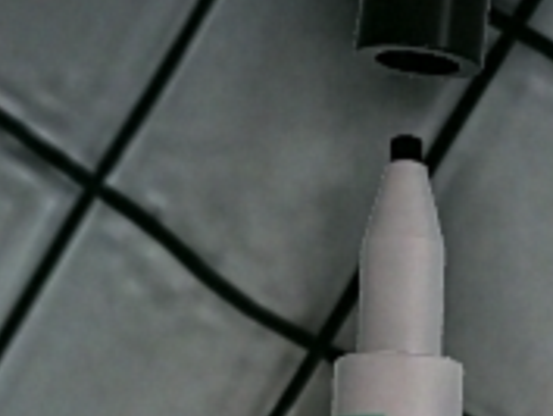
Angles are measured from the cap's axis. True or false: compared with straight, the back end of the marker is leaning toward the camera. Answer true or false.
true

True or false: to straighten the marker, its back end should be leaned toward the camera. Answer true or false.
false

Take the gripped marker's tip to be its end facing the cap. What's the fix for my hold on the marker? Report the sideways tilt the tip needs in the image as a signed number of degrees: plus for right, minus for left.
5°
